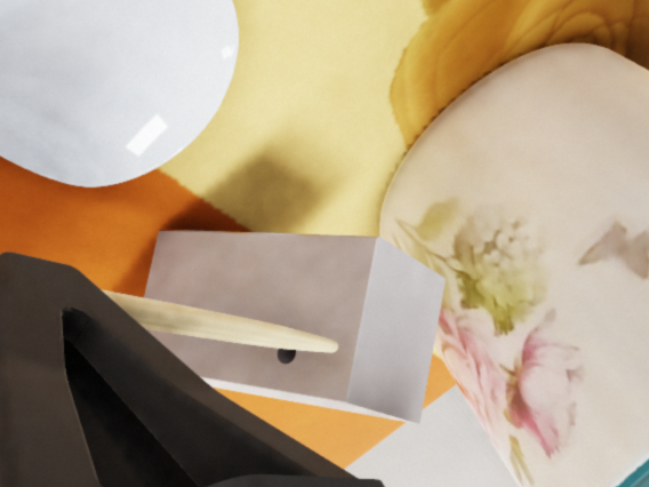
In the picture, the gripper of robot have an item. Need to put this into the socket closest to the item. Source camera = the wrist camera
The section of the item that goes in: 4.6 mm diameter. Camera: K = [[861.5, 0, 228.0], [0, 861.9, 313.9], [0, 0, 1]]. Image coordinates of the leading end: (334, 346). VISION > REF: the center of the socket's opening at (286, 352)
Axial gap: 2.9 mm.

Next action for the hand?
Swing the item's rear end 7° up in the image and 7° towards the camera, pivoting on its leading end. Shift the item 0.005 m down in the image and 0.014 m away from the camera. Then slide it straight in.
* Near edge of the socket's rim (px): (295, 356)
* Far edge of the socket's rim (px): (277, 349)
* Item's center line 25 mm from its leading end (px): (256, 333)
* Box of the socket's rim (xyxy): [277, 341, 295, 364]
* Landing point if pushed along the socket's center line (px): (341, 349)
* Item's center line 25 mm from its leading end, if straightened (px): (272, 322)
